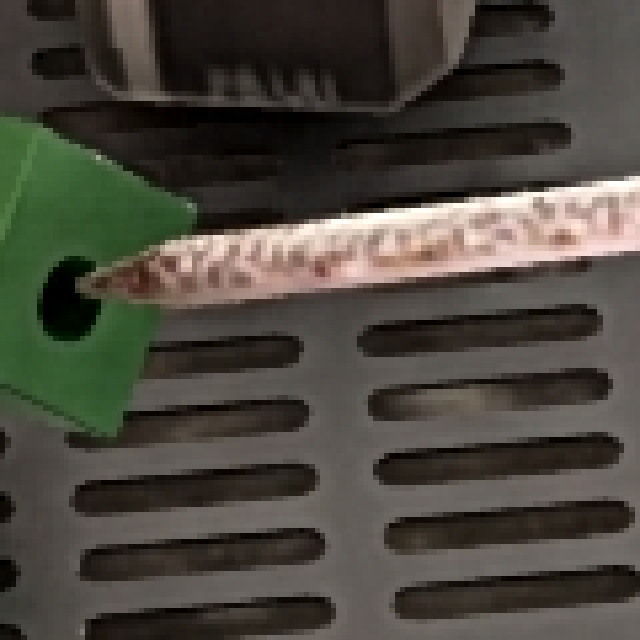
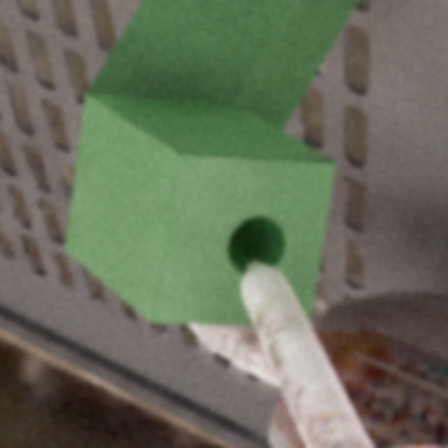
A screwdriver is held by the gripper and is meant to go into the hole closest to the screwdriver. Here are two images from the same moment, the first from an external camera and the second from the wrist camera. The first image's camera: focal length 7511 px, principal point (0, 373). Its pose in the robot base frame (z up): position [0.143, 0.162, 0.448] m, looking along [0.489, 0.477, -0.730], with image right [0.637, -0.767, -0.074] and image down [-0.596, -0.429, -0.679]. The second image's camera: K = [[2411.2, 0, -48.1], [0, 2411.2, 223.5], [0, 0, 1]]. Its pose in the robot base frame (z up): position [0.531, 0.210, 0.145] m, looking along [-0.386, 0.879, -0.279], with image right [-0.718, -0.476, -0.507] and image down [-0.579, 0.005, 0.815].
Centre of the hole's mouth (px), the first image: (71, 300)
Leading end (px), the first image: (80, 286)
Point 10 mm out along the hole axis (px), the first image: (172, 325)
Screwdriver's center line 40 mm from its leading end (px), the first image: (544, 226)
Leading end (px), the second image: (254, 266)
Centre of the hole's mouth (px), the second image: (256, 246)
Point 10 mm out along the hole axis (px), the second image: (296, 273)
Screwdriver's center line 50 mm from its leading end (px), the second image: (325, 418)
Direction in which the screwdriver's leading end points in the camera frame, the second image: [0.00, -0.23, 0.97]
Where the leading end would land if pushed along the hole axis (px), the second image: (246, 261)
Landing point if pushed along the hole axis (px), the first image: (61, 281)
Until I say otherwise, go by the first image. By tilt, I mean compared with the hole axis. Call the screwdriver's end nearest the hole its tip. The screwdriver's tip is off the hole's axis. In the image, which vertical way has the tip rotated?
Down
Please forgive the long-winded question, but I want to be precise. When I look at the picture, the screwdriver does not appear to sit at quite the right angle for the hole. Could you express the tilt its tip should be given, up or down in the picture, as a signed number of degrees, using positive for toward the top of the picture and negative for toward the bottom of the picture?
+16°
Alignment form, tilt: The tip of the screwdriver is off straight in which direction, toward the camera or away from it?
The tip is off straight by 3° toward the camera.
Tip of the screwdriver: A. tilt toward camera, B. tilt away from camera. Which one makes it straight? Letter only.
B
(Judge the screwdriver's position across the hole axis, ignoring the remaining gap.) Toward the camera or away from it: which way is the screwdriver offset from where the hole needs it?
Toward
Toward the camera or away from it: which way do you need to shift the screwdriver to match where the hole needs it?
Away
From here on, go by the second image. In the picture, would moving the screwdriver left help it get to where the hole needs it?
No
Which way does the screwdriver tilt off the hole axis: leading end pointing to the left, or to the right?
Right
